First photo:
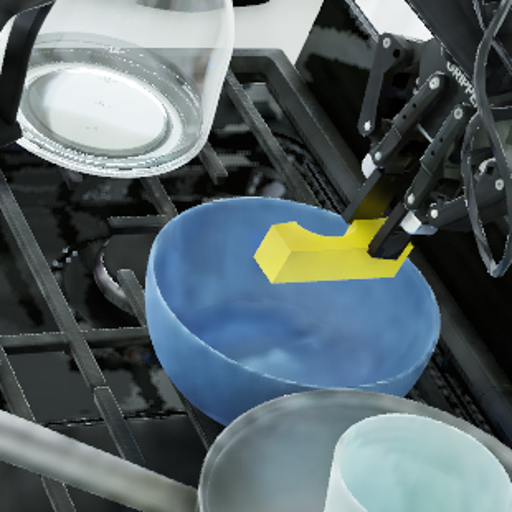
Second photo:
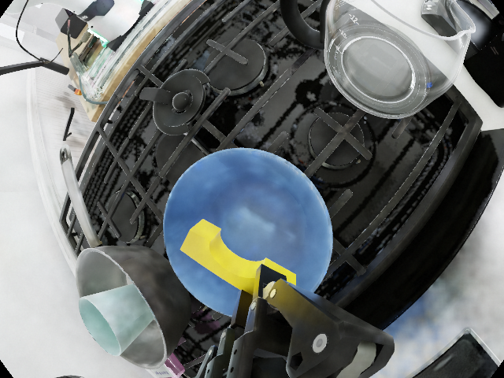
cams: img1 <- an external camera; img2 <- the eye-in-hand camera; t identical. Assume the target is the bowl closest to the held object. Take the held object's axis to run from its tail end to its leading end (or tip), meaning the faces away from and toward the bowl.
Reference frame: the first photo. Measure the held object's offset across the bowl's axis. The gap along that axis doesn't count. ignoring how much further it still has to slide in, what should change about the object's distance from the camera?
make it closer
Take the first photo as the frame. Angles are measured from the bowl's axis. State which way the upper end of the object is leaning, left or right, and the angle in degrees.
Right, 11 degrees
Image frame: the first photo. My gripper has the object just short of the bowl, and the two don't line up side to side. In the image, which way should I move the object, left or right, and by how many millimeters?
Left, 10 mm
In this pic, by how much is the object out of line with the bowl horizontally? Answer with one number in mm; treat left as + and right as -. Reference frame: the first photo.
-10 mm
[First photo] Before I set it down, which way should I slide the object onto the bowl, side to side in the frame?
Left
